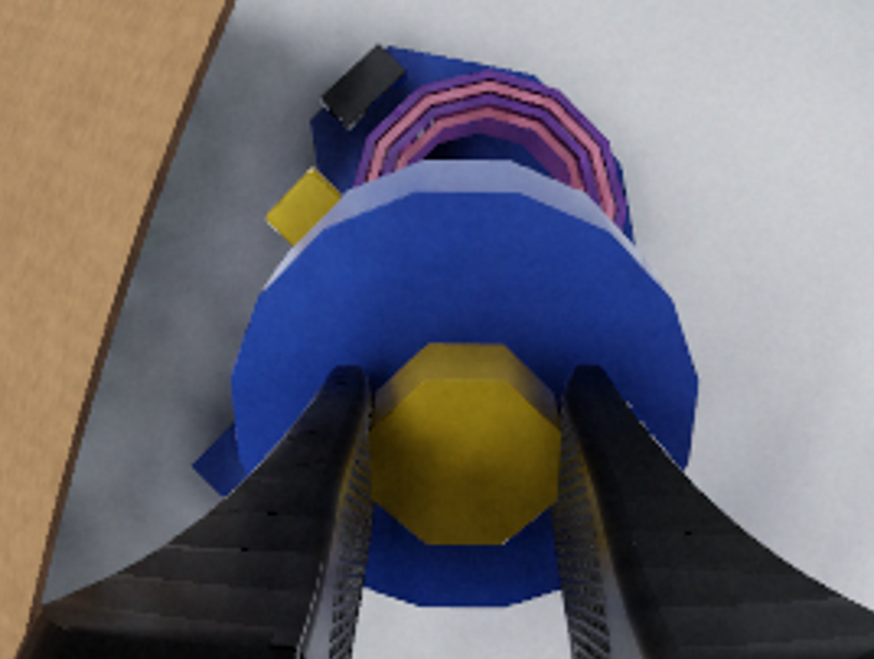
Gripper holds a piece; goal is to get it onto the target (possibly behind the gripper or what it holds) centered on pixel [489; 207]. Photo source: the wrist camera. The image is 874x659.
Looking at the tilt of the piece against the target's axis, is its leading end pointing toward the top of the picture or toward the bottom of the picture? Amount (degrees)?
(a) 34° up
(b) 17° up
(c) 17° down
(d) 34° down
b
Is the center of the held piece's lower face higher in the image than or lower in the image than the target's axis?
Lower
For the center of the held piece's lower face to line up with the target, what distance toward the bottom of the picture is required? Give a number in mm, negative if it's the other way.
-29.3
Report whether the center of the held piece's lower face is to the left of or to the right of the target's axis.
Left
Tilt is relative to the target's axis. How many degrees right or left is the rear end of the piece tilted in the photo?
3° left.
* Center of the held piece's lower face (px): (464, 357)
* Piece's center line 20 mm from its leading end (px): (464, 406)
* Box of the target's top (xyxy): [350, 71, 624, 346]
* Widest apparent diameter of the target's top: 279 px
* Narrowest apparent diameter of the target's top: 272 px
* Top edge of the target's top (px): (489, 69)
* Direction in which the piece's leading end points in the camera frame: [-0.02, -0.32, 0.95]
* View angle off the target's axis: 6°
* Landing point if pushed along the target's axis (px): (454, 338)
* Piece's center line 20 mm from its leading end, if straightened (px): (472, 370)
